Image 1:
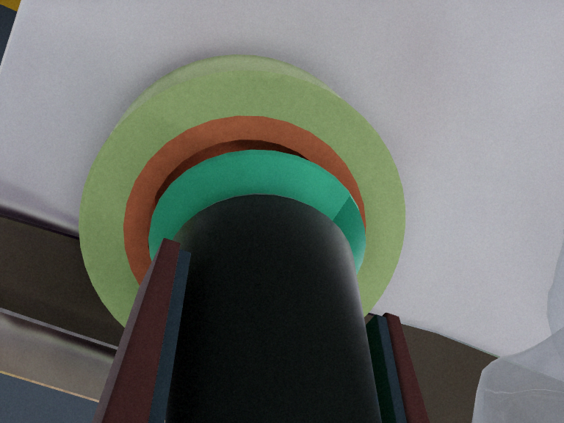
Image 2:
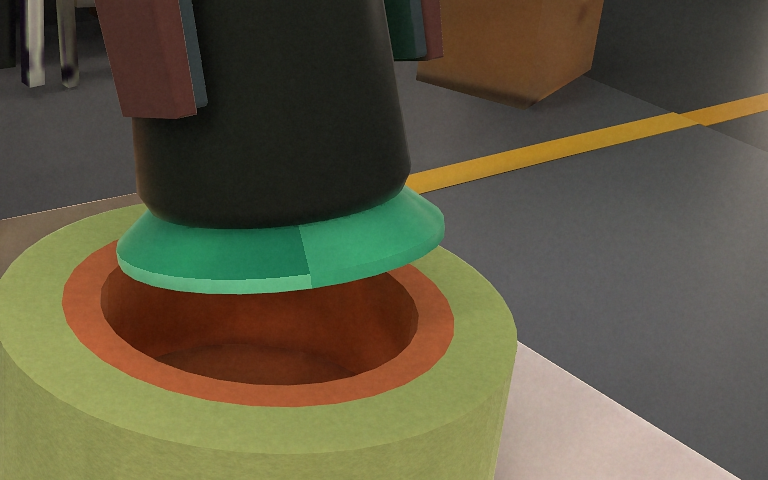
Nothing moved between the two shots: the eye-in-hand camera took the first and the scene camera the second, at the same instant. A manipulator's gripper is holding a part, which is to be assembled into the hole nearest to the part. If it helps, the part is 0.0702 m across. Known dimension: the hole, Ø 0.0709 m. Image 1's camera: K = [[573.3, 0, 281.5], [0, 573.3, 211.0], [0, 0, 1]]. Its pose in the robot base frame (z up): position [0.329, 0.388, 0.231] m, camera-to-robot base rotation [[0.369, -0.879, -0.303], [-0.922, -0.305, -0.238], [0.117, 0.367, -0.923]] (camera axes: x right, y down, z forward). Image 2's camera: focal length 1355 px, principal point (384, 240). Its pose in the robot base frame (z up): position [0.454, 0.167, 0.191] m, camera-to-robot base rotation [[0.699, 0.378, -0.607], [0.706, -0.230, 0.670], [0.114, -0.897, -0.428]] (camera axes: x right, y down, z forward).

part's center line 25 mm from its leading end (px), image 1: (258, 298)
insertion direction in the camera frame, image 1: [-0.12, -0.37, 0.92]
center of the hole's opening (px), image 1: (247, 236)

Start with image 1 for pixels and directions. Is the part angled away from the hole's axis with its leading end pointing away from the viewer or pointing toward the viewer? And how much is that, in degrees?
13° toward

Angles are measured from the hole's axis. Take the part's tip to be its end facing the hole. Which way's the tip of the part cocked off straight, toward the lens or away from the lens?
Toward
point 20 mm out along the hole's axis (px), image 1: (251, 262)

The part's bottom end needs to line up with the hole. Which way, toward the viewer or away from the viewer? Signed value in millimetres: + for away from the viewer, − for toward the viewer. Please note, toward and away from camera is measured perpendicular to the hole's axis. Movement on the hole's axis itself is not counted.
4.5

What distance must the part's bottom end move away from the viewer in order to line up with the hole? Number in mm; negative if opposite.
4.5
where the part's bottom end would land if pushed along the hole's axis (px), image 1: (254, 223)
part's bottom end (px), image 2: (282, 241)
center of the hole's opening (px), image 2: (261, 301)
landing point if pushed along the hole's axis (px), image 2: (275, 312)
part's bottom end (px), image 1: (257, 244)
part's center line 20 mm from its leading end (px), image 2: (273, 151)
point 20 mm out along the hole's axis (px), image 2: (268, 221)

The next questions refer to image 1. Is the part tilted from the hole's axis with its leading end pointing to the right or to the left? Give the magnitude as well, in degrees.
6° right

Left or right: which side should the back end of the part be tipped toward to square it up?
Right

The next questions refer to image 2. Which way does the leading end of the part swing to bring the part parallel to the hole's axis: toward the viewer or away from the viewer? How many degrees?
9° away

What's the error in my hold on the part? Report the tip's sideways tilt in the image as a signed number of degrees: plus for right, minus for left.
10°
